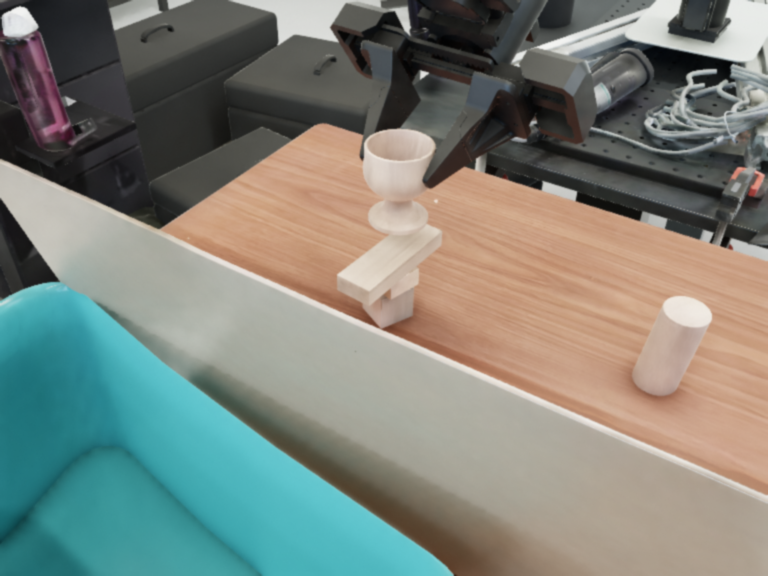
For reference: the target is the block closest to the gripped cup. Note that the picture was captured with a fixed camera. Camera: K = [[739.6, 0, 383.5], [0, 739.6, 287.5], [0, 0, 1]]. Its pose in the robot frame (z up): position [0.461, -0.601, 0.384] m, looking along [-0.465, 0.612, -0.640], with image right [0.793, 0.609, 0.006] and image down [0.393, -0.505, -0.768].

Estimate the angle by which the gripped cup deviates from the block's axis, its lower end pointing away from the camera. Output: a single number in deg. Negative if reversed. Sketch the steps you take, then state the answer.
If it were straight, the gripped cup would be seen about 56° from end-on
It's seen about 57° from end-on
Its top leans 57 - 56 = 1° farther from the camera, so its lower end points closer to the camera
So: -1

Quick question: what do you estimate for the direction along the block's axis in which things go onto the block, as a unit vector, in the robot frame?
[0.00, 0.00, -1.00]

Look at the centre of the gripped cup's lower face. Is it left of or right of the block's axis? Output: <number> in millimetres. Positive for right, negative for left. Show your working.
Lower end at [398, 219], block at [391, 251]
Gap along the axis ≈ 31.7 mm
Pushed straight on, it lands at [397, 255]
Its miss has a component of 5.9 px right
Scale that way ≈ 1.38 px/mm
Offset = 5.9 / 1.38 = 4.3 mm
So: 4.3

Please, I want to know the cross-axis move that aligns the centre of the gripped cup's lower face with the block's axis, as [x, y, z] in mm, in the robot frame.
[-6.0, 1.1, 0.0]

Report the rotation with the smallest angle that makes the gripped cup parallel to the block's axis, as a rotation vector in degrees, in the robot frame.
[1, 1, 0]

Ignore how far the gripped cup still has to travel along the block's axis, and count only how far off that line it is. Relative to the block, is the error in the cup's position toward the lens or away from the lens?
Toward the lens

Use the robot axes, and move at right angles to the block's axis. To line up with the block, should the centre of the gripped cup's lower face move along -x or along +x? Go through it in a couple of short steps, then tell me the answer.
Move right ≈ -4.2 mm, along [0.81, 0.59, 0.00]
Move farther from the camera ≈ 4.4 mm, along [-0.59, 0.81, 0.00]
x: -4.2 × 0.81 + 4.4 × -0.59 = -6.0 mm
So: -x

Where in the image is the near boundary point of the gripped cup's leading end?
[397, 235]

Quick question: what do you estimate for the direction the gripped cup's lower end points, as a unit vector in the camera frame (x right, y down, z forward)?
[-0.01, 0.78, 0.62]

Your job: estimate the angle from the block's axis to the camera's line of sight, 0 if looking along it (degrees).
53 degrees

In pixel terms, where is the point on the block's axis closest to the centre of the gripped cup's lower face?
[392, 215]

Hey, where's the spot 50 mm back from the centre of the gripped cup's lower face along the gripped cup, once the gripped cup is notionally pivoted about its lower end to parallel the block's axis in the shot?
[399, 155]
